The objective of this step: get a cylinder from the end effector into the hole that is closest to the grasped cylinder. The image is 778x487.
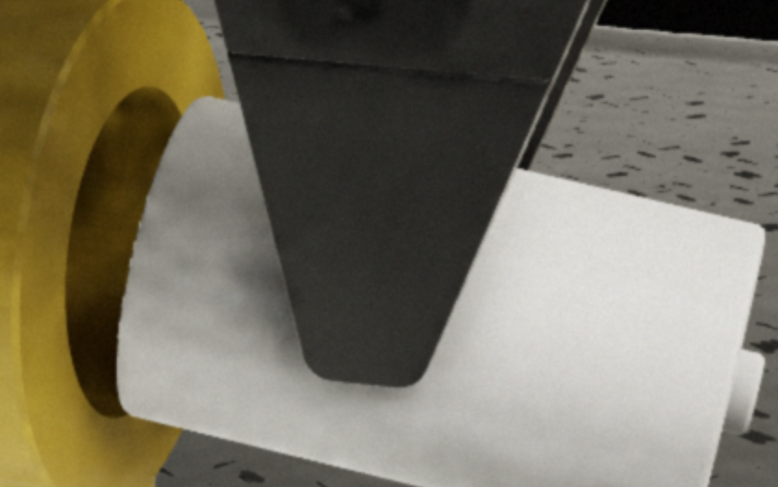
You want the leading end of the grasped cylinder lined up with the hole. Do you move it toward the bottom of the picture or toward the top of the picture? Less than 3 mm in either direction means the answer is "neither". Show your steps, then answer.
Leading end at (160, 254), hole at (135, 253)
Gap along the axis ≈ 4.0 mm
Pushed straight in, it lands at (124, 249)
Its miss has a component of 2.4 px toward the top of the picture
Scale that way ≈ 9.82 px/mm
Offset = 2.4 / 9.82 = 0.2 mm
=> neither
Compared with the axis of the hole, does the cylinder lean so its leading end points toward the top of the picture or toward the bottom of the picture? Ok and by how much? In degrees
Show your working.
Leading end at (160, 254)
50 mm back along its center line: (644, 370)
If it were straight, that would be at (644, 314)
The difference has a component of 56.3 px toward the bottom of the picture
At about 10.26 px/mm, that's 56.3 / 10.26 = 5.5 mm
Its back end leans asin(5.5 / 50) = 6° that way, so its leading end points toward the top of the picture
=> Up, 6°
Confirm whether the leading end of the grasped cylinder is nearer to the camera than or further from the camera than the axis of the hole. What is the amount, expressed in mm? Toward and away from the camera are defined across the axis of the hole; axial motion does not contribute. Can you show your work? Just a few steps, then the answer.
Leading end at (160, 254), hole at (135, 253)
Gap along the axis ≈ 4.0 mm
Pushed straight in, it lands at (124, 249)
Its miss has a component of 11.1 px nearer to the camera
Scale that way ≈ 3.78 px/mm
Offset = 11.1 / 3.78 = 2.9 mm
=> Nearer, 2.9 mm
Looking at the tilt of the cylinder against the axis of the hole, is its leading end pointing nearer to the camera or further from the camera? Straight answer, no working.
Nearer
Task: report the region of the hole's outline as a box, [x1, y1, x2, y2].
[65, 86, 197, 418]
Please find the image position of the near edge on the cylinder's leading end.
(125, 253)
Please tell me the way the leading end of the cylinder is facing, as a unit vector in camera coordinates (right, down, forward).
[-0.97, -0.23, 0.09]
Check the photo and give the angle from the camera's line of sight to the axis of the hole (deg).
68°
